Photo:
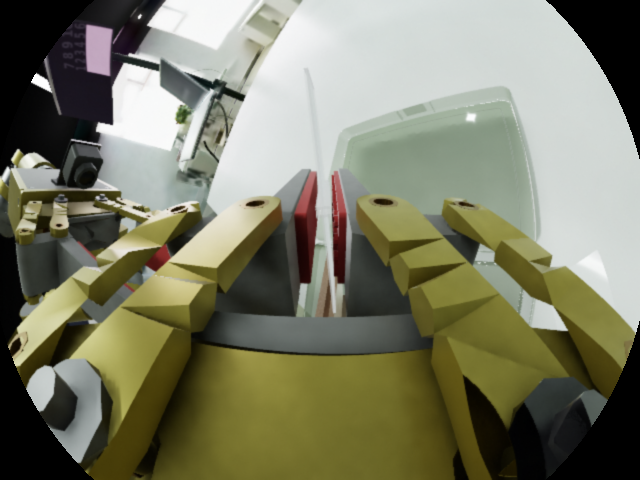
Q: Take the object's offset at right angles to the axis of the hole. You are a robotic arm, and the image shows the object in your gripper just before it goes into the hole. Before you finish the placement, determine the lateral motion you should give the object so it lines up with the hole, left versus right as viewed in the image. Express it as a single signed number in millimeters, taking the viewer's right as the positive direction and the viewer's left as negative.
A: -3 mm
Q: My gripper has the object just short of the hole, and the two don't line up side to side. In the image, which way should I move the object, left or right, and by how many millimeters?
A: Left, 3 mm
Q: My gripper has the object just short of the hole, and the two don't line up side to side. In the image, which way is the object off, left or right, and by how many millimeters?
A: Right, 3 mm
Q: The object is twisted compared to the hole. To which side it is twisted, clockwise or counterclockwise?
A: Counterclockwise
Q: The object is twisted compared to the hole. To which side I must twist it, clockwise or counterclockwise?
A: Clockwise
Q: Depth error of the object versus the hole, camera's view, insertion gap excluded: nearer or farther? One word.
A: farther
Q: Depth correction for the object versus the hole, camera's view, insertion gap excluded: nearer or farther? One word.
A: nearer
